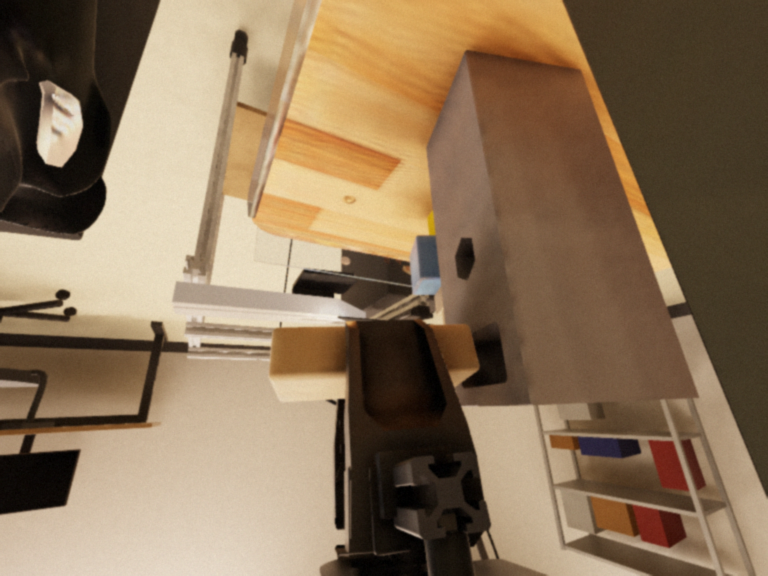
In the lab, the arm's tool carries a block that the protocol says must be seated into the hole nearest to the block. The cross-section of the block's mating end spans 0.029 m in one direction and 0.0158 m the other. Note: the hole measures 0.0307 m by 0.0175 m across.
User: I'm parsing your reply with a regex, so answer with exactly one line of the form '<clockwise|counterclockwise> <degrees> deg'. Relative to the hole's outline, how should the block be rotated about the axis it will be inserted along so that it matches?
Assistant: clockwise 11 deg
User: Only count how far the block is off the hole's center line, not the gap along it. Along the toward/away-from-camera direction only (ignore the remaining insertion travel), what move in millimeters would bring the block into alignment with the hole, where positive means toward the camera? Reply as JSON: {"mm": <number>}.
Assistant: {"mm": 8.6}
